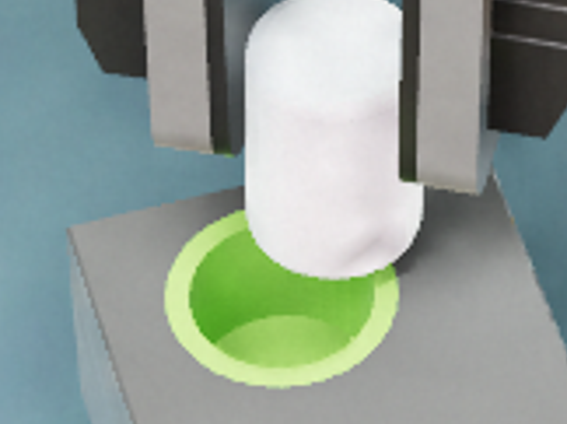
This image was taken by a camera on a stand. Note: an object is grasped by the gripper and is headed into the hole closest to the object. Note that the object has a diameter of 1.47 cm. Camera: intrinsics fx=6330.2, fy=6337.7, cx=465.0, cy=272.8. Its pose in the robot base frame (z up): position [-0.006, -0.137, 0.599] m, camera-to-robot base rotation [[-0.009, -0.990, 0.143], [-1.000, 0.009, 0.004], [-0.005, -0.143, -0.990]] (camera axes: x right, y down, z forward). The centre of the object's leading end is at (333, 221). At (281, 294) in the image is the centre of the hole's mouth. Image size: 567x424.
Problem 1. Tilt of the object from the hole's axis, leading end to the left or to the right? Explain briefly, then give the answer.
Leading end at (333, 221)
20 mm back along its center line: (335, 54)
If it were straight, that would be at (327, 67)
The difference has a component of 7.8 px to the right
At about 12.16 px/mm, that's 7.8 / 12.16 = 0.6 mm
Its rear end leans asin(0.6 / 20) = 2° that way, so its leading end points to the left
=> left
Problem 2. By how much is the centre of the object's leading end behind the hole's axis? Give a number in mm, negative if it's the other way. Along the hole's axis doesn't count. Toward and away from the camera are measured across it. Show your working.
Leading end at (333, 221), hole at (281, 294)
Gap along the axis ≈ 2.0 mm
Pushed straight in, it lands at (334, 236)
Its miss has a component of 55.6 px away from the viewer
Scale that way ≈ 9.22 px/mm
Offset = 55.6 / 9.22 = 6.0 mm
=> 6.0
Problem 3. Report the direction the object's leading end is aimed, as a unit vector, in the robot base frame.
[-0.57, 0.03, -0.82]
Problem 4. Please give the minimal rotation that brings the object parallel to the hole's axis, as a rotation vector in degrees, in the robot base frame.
[-1, -4, 1]
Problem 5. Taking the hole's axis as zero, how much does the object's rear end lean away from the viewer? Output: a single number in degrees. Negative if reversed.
4
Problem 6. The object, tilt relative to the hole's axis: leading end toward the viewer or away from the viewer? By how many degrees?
toward, 4°
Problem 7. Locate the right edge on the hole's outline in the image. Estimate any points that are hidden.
(374, 290)
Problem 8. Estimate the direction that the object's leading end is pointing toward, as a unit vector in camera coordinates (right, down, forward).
[-0.02, 0.68, 0.73]
